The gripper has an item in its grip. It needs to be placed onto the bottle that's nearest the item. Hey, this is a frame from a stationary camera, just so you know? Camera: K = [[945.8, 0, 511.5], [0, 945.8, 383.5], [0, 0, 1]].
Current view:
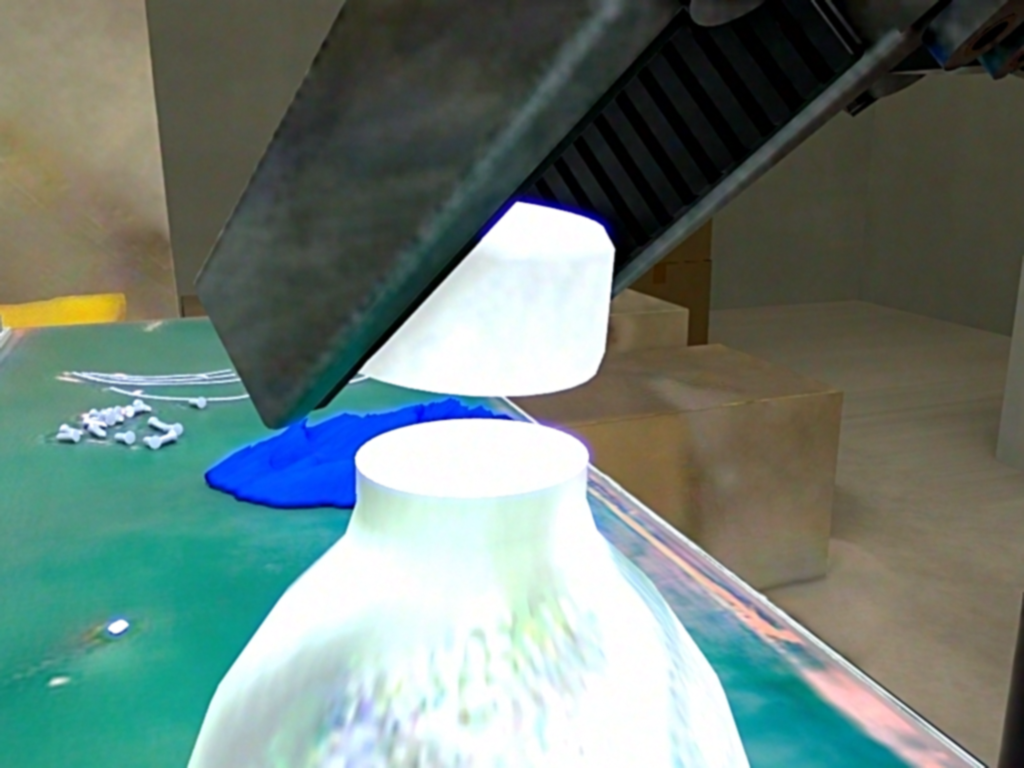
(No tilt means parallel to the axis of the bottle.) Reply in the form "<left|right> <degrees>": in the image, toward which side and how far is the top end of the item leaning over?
right 6
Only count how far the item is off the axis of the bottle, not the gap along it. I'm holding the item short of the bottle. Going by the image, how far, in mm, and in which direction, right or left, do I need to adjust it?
1.1 mm, right
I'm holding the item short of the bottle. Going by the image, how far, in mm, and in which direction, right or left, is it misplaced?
1.1 mm, left
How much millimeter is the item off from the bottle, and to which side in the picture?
1.1 mm to the left
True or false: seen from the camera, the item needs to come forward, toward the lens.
True
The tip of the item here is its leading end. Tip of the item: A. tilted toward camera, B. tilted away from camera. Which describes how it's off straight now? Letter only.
B
